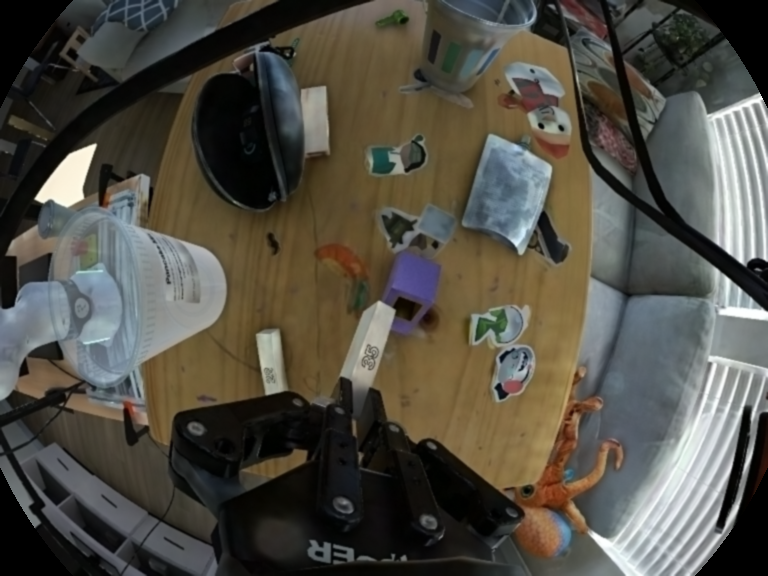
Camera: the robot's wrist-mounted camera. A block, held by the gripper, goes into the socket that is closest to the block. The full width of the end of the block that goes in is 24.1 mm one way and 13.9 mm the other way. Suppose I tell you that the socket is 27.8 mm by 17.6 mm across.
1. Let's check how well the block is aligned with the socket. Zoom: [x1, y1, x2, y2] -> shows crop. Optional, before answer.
[290, 250, 460, 420]
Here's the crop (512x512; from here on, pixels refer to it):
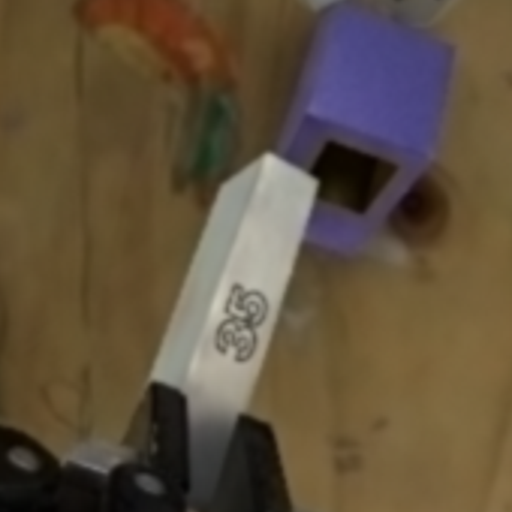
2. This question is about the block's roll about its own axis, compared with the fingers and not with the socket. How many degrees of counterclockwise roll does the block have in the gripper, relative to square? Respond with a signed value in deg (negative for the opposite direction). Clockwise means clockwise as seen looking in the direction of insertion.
-8
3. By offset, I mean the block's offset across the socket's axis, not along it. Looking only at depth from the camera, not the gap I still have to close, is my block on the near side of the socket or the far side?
It's on the near side.
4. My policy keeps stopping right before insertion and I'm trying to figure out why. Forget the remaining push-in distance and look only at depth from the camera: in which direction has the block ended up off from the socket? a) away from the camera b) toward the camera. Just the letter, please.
b
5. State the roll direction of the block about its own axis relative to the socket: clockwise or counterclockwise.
Clockwise
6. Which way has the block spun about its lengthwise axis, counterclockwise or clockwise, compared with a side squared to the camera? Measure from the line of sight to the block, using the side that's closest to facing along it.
Clockwise
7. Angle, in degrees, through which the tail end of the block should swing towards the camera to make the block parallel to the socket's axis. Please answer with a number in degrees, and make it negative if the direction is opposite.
1
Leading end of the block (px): (269, 182)
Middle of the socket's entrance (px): (346, 179)
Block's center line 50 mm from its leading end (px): (197, 388)
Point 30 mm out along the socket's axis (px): (315, 291)
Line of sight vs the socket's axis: 60 degrees
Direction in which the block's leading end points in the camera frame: [0.28, -0.80, 0.53]
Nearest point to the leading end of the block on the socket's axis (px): (336, 218)
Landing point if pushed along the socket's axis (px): (281, 143)
